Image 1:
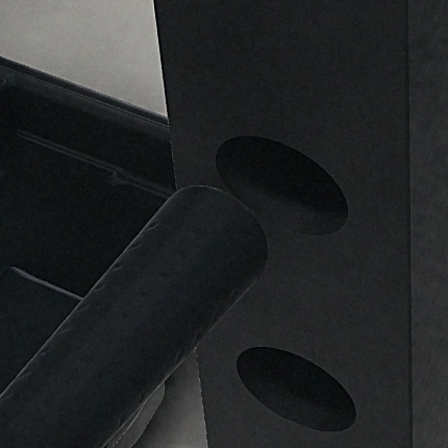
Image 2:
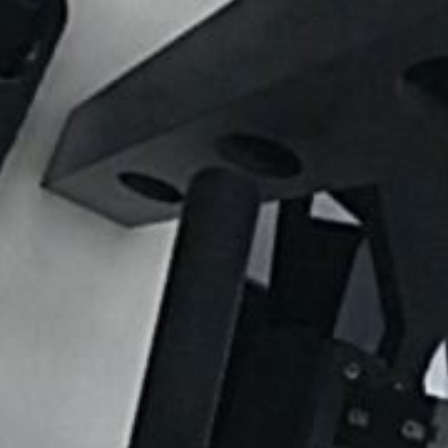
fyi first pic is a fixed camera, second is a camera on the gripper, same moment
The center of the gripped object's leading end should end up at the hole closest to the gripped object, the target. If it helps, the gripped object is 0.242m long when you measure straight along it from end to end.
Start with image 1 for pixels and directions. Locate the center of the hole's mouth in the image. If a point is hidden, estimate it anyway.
[281, 186]
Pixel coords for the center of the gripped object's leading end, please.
[220, 231]
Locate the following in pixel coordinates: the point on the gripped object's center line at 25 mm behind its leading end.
[152, 307]
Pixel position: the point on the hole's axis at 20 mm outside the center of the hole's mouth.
[234, 266]
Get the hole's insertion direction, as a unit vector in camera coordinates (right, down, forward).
[0.46, -0.73, 0.51]
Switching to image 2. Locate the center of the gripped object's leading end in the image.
[226, 186]
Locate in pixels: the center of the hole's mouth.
[258, 157]
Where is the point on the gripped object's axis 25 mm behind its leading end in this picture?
[209, 260]
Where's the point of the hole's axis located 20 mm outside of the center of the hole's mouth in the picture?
[239, 216]
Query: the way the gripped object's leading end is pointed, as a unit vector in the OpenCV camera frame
[0.18, -0.86, 0.47]
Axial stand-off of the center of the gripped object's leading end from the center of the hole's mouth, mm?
13.1 mm
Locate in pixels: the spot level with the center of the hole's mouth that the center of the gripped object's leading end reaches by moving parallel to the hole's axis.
[239, 147]
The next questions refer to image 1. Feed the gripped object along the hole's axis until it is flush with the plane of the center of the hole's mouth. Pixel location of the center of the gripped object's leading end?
[250, 179]
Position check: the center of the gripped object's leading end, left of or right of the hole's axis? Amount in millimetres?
5.6 mm left
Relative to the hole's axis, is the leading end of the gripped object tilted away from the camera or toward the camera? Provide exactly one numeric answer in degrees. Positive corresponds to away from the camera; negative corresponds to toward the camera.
12.9
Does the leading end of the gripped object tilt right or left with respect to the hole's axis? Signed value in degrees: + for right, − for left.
7.9
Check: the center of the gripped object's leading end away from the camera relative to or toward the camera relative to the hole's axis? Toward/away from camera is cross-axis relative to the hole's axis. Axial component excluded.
away
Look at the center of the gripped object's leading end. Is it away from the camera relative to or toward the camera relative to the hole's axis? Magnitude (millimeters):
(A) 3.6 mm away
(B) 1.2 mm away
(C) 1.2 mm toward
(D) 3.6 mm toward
A
